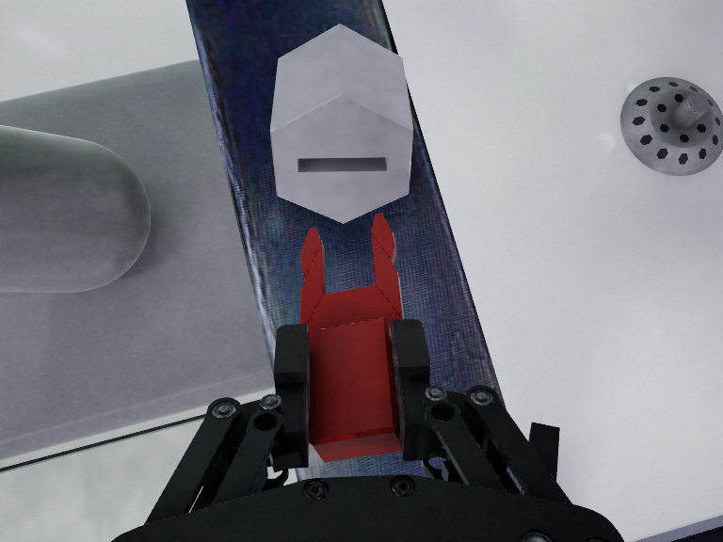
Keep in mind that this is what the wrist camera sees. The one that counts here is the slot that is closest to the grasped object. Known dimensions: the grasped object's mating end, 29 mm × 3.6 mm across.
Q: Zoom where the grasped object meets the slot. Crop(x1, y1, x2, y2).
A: crop(200, 100, 640, 540)
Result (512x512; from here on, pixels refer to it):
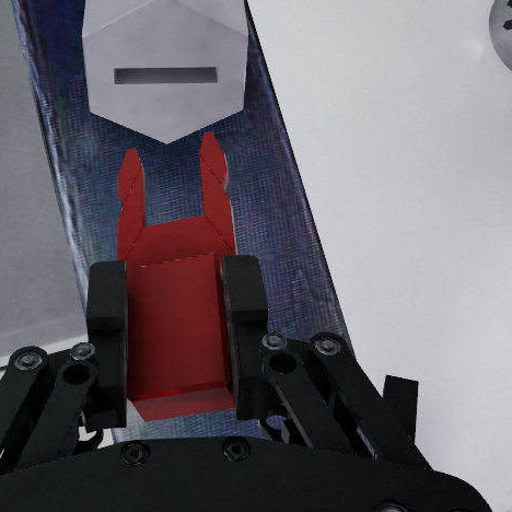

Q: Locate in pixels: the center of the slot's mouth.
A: [166, 75]

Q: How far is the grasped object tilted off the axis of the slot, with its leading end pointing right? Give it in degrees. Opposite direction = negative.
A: -1

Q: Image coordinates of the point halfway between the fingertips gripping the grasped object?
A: [175, 296]

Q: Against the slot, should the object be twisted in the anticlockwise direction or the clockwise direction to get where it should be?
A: clockwise

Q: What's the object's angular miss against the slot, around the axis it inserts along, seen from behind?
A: 15 degrees counterclockwise

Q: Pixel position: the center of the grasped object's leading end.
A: [170, 144]

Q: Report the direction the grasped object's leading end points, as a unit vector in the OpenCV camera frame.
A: [-0.05, -0.76, 0.65]

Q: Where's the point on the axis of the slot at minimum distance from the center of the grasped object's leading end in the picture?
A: [167, 144]

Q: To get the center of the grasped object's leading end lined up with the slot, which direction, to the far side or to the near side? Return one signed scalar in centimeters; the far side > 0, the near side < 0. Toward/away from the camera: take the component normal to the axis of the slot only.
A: 0.0

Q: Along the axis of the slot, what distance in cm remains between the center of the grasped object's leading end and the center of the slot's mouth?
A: 3.1 cm

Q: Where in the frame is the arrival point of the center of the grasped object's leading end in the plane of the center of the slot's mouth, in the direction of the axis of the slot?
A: [169, 76]

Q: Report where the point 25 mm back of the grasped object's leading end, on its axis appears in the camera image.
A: [174, 215]

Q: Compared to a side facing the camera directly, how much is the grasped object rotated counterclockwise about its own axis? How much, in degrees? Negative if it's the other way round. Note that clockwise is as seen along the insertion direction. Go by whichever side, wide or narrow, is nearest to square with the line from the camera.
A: 13

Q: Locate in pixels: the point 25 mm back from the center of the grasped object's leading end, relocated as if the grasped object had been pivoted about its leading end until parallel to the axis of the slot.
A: [172, 211]

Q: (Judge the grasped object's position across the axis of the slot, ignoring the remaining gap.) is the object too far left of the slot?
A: no

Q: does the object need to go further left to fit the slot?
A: yes

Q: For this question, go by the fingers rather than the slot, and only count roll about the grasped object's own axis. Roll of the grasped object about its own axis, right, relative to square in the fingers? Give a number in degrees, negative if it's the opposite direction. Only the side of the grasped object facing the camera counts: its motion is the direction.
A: -15

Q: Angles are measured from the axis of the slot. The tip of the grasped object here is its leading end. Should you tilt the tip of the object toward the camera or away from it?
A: away
